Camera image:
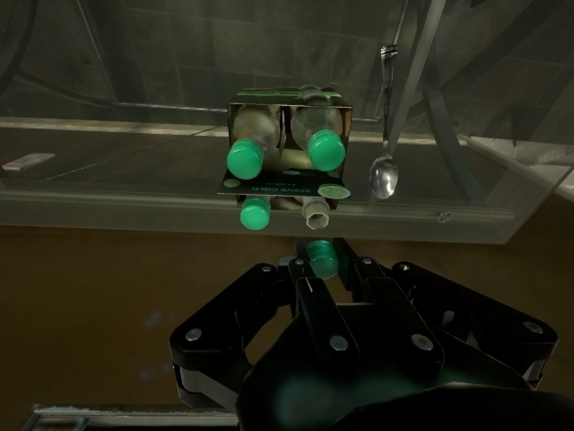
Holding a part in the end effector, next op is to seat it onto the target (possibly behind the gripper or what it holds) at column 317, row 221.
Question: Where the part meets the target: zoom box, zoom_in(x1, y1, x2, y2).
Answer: zoom_in(260, 190, 360, 290)
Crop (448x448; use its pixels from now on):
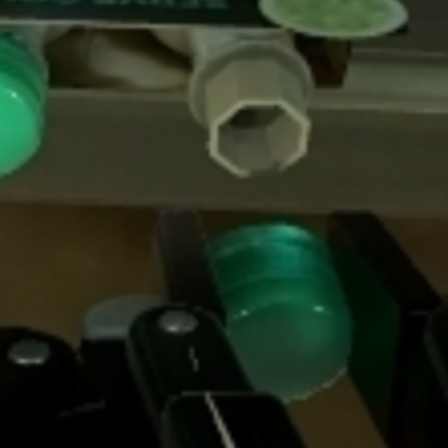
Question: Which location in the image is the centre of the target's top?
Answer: (258, 139)
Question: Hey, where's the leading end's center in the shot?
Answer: (259, 276)
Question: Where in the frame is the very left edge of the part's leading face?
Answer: (185, 290)
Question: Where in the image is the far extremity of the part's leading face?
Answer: (268, 325)
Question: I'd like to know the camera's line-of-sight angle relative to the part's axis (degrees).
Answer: 48 deg
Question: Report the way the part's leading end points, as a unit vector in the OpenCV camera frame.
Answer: [-0.04, -0.61, 0.79]
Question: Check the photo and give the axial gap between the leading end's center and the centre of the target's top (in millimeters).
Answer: 35.4 mm
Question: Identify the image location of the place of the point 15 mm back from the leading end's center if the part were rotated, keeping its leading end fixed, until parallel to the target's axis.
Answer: (270, 347)
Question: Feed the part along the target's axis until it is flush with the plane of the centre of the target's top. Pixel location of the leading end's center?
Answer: (238, 143)
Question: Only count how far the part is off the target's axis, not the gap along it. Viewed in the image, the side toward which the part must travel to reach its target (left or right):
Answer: Right
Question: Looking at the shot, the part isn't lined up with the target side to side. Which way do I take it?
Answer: Right
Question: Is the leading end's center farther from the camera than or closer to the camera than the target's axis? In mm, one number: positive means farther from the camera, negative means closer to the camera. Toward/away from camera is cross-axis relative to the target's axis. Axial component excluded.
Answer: 0.3
